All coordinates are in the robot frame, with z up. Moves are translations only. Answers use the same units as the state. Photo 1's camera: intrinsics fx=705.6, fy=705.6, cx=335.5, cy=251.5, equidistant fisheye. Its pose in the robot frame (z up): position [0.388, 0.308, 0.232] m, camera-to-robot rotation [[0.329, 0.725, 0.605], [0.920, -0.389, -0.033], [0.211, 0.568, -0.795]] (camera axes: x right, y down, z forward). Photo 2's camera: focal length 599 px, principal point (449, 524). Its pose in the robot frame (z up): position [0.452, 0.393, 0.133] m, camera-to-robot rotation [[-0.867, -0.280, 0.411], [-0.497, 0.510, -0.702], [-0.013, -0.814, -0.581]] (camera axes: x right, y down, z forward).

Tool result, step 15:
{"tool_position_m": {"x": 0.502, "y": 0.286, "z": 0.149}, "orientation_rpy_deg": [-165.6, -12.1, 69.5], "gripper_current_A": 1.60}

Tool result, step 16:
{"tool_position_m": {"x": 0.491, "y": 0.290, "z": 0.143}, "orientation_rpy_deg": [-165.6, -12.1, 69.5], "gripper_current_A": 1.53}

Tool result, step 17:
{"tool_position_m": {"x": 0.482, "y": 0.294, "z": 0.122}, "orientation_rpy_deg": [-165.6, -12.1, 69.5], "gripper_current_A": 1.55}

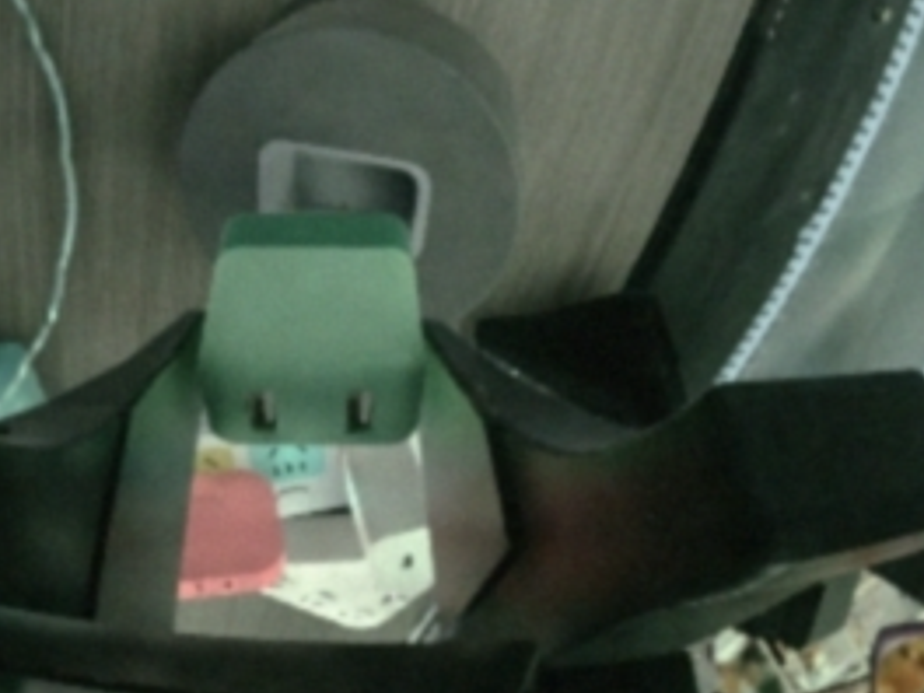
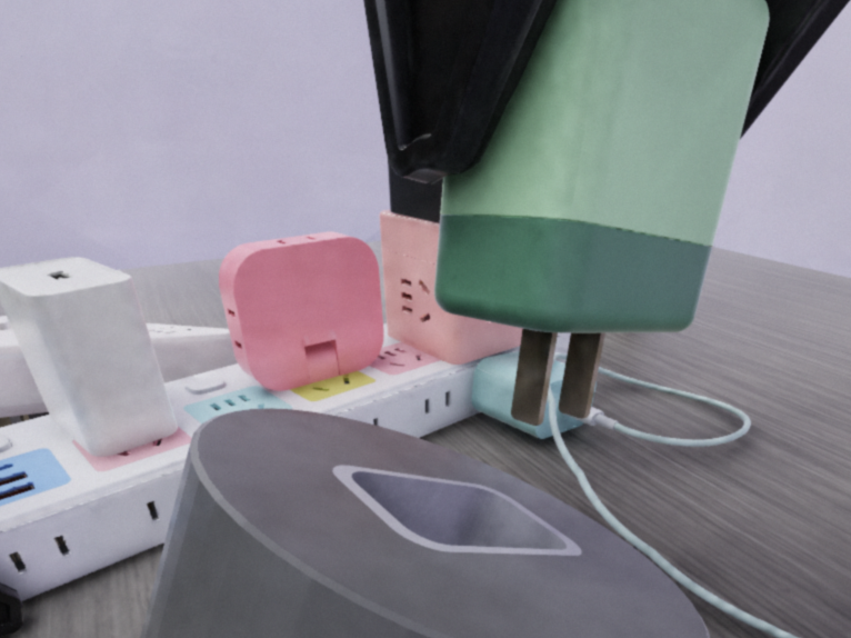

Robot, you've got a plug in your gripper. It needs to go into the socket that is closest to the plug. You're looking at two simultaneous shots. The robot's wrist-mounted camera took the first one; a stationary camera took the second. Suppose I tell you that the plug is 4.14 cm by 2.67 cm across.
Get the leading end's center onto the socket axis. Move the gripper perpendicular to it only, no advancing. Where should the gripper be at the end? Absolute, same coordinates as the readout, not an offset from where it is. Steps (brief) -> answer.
Now at {"x": 0.482, "y": 0.294, "z": 0.122}
Move by {"x": 0.009, "y": -0.003, "z": 0.000}
x: 0.482 + 0.009 = 0.491
y: 0.294 - 0.003 = 0.291
z: 0.122 + 0.000 = 0.122
Answer: {"x": 0.491, "y": 0.291, "z": 0.122}

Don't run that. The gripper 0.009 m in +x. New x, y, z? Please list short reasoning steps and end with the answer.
Now at {"x": 0.482, "y": 0.294, "z": 0.122}
Move by {"x": 0.009, "y": 0.000, "z": 0.000}
x: 0.482 + 0.009 = 0.491
y: 0.294 + 0.000 = 0.294
z: 0.122 + 0.000 = 0.122
Answer: {"x": 0.491, "y": 0.294, "z": 0.122}

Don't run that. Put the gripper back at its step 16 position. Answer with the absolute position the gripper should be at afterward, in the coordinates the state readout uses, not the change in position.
{"x": 0.491, "y": 0.290, "z": 0.143}
